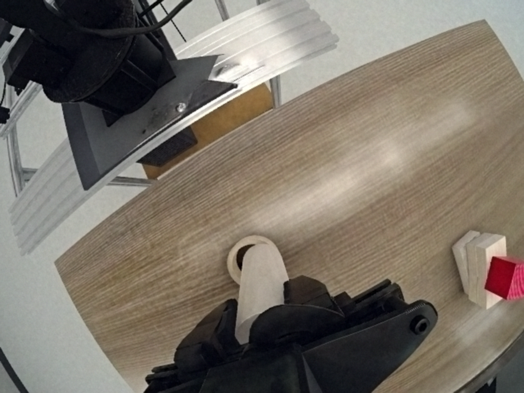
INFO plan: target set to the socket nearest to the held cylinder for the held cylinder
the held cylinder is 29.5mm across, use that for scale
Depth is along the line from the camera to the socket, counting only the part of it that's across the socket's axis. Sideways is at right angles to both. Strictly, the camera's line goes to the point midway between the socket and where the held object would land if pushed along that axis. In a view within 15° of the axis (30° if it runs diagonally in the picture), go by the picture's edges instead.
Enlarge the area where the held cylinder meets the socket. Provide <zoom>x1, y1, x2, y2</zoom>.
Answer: <zoom>210, 220, 310, 320</zoom>
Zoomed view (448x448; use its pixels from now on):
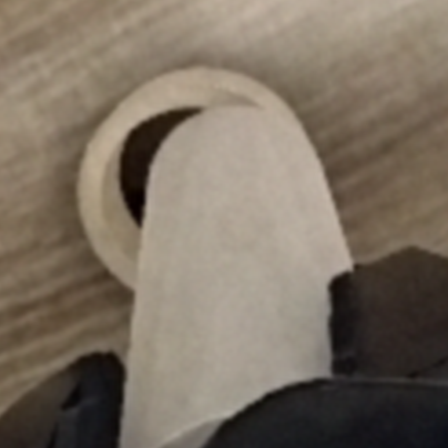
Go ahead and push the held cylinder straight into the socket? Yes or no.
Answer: No. Tilt the held cylinder's back end 9 degrees left and 2 degrees towards the camera, pivoting on its leading end. Move the held cylinder 5.8 mm left and 5.6 mm away from the camera. Then push it straight in.
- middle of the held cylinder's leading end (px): [235, 188]
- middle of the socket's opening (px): [194, 200]
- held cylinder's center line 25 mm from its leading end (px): [241, 248]
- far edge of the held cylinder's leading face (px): [205, 262]
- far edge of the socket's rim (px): [162, 282]
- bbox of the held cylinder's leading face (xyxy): [148, 104, 322, 266]
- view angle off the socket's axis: 18 degrees
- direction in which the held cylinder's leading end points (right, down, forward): [-0.03, -0.10, 0.99]
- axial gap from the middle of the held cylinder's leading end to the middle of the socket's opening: 2.7 mm
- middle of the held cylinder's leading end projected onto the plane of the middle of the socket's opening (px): [237, 183]
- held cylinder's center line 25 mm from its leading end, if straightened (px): [220, 234]
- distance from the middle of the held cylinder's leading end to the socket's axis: 8.1 mm
